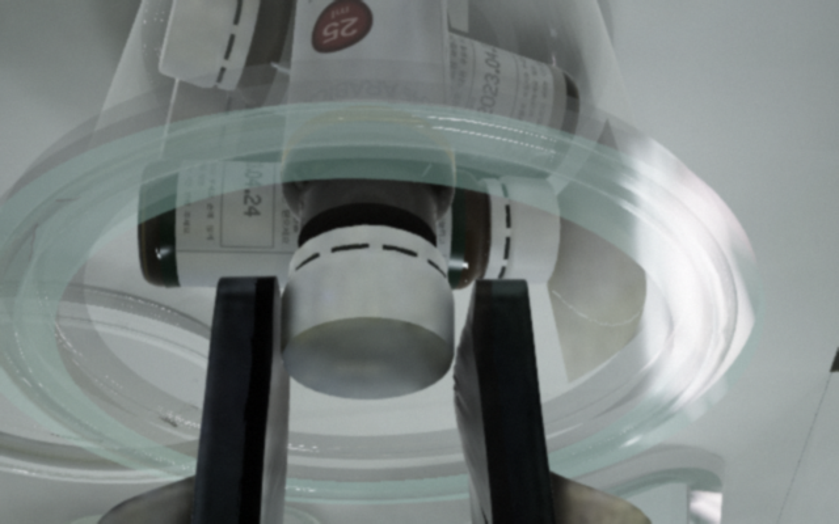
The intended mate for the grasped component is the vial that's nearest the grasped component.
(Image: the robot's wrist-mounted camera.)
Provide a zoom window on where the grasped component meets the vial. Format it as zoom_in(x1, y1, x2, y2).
zoom_in(240, 130, 510, 400)
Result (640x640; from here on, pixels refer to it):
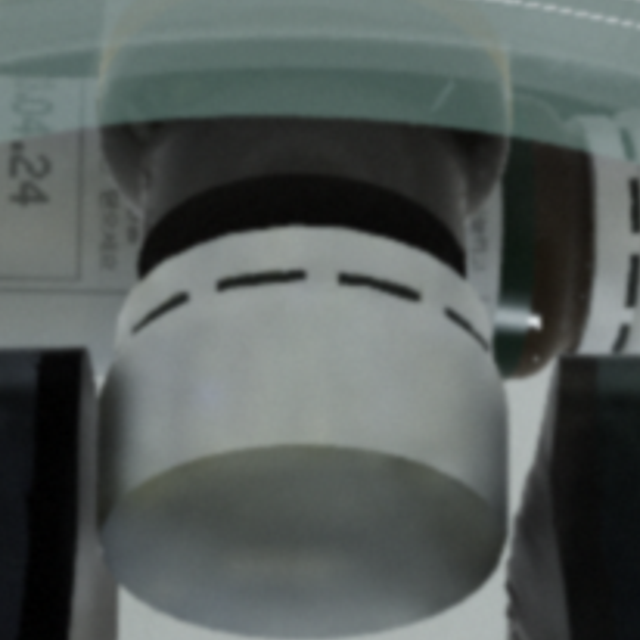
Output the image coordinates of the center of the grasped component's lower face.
(304, 338)
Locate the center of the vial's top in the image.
(302, 276)
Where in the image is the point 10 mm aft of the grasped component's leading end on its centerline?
(303, 494)
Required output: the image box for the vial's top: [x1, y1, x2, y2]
[137, 175, 464, 365]
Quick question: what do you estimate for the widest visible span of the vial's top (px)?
327 px
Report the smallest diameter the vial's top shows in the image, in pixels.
191 px
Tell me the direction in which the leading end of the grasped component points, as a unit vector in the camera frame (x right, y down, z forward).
[-0.03, -0.82, 0.58]
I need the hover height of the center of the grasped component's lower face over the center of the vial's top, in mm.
3 mm
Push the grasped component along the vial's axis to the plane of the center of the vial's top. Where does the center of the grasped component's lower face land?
(305, 293)
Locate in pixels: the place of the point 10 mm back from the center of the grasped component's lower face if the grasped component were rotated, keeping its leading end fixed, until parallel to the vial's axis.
(302, 495)
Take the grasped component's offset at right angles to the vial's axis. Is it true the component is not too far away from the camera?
No
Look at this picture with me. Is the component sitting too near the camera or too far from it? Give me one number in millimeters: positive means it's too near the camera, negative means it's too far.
-2 mm
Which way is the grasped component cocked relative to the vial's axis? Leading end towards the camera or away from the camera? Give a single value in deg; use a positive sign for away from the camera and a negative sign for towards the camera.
0
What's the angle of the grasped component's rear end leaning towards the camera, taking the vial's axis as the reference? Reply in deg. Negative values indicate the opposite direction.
0
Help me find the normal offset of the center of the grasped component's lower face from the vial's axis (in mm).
2 mm
